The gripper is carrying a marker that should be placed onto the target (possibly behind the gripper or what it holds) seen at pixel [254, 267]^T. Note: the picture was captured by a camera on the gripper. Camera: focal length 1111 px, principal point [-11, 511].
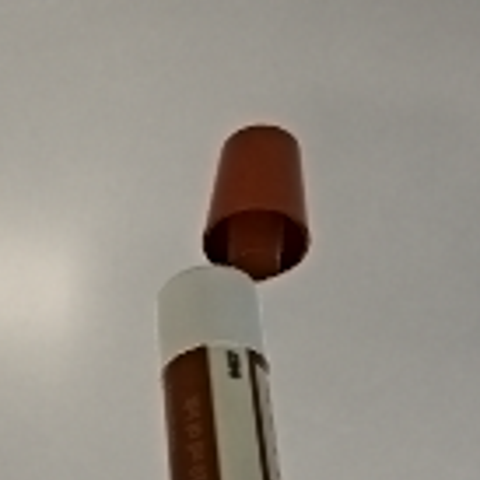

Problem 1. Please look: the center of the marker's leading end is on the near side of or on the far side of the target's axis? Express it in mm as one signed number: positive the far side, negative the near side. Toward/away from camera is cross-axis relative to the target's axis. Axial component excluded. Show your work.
Leading end at [205, 297], target at [254, 267]
Gap along the axis ≈ 10.0 mm
Pushed straight on, it lands at [209, 254]
Its miss has a component of 12.6 px to the near side
Scale that way ≈ 3.94 px/mm
Offset = 12.6 / 3.94 = 3.2 mm
So: -3.2
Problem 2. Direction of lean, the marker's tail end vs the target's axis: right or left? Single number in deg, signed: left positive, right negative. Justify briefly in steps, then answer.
Leading end at [205, 297]
30 mm back along its center line: [220, 443]
If it were straight, that would be at [194, 442]
The difference has a component of 26.6 px right
At about 6.41 px/mm, that's 26.6 / 6.41 = 4.1 mm
Its tail end leans asin(4.1 / 30) = 8° that way, so its leading end points left
So: -8
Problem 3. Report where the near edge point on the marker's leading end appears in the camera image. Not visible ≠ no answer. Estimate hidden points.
[207, 261]
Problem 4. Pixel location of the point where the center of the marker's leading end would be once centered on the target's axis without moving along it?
[251, 311]
